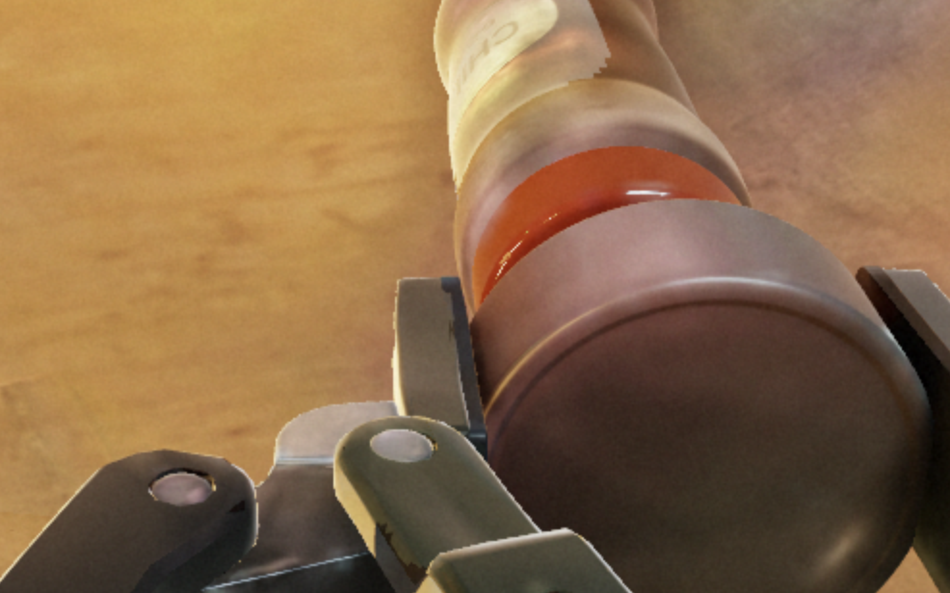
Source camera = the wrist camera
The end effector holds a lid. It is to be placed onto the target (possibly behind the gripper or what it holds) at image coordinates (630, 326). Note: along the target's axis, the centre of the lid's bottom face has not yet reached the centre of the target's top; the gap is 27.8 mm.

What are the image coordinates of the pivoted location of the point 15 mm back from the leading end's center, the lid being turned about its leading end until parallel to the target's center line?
(691, 480)

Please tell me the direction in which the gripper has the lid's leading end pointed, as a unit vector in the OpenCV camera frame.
[-0.07, -0.42, 0.91]

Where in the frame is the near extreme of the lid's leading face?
(610, 205)

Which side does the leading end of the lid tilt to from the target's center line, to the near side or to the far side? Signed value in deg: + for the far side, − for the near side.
+3.8

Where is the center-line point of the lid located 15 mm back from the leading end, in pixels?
(693, 472)

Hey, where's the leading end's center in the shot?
(665, 394)

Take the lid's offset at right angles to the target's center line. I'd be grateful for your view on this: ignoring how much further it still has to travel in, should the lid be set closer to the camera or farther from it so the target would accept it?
farther

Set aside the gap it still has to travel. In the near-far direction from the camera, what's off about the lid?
It's too near the camera.

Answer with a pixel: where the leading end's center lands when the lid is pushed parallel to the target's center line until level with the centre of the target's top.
(627, 267)
